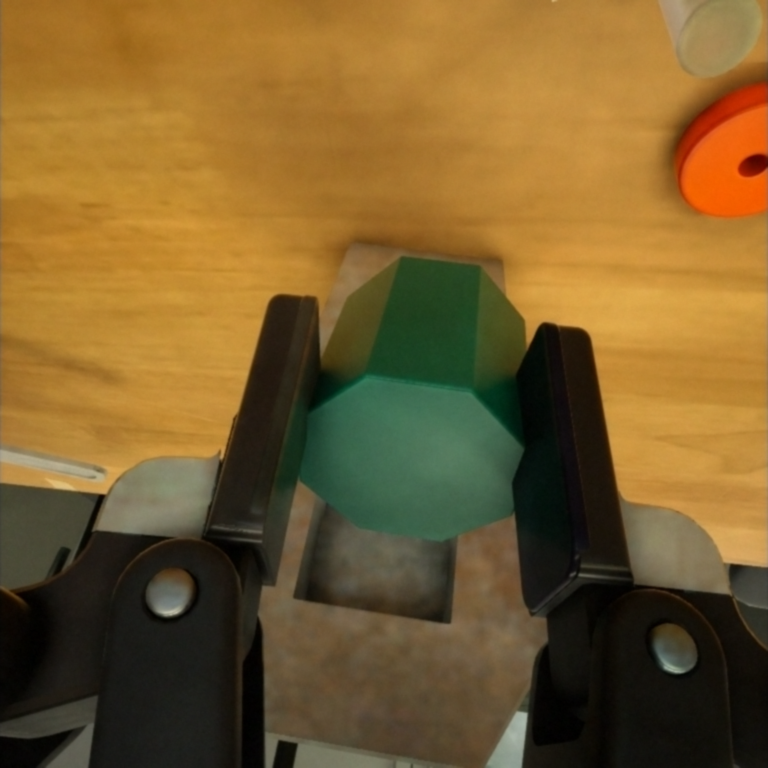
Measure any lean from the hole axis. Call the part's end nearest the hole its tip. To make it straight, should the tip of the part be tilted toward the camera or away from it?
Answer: The tip should be tilted 17° away from the camera.
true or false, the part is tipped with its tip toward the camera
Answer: true
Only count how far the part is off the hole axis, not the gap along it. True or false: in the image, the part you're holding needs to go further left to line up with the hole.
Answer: True
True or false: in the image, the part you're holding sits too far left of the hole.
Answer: False
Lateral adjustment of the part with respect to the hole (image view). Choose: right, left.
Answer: Left
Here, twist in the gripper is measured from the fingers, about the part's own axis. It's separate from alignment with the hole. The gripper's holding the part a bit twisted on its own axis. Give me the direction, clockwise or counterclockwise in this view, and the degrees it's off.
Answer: Clockwise, 6°
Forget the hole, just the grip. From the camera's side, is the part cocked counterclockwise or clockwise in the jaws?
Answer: clockwise
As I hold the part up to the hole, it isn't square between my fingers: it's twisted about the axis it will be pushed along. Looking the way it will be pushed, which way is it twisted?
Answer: Clockwise
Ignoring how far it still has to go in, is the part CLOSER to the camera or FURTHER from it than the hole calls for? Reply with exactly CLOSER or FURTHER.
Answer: FURTHER
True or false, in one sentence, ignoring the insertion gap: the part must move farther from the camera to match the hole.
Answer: False, it must not move farther from the camera.
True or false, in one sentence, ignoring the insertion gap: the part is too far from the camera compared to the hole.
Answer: True, it is too far from the camera.
